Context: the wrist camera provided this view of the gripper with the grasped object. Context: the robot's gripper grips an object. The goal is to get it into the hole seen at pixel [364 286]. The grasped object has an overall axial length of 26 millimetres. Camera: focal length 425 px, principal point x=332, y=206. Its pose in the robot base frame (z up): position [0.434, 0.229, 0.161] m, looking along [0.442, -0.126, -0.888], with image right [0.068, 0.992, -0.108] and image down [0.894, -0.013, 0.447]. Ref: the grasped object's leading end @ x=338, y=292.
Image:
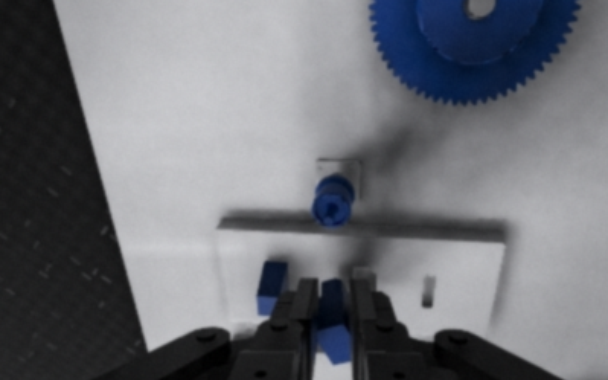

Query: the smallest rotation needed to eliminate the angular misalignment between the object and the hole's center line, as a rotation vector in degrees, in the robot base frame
[5, -9, 0]
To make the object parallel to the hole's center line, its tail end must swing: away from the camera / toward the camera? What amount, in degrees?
Toward, 8.4°
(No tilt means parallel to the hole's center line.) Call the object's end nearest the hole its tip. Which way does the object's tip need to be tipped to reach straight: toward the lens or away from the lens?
Away from the lens, by 8.4°.
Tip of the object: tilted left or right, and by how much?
Left by 6.1°
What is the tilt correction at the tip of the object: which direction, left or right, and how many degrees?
Right, 6.1°
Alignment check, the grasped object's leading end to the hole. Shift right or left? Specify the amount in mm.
Right, 10.5 mm
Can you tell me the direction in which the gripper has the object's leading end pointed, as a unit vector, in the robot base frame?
[-0.16, -0.09, -0.98]
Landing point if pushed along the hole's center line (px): x=339, y=283
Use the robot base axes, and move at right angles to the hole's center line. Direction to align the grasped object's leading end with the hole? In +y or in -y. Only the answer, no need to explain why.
+y
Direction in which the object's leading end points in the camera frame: [0.01, -0.58, 0.81]
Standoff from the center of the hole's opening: 6.4 mm
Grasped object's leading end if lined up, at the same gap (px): x=363, y=296
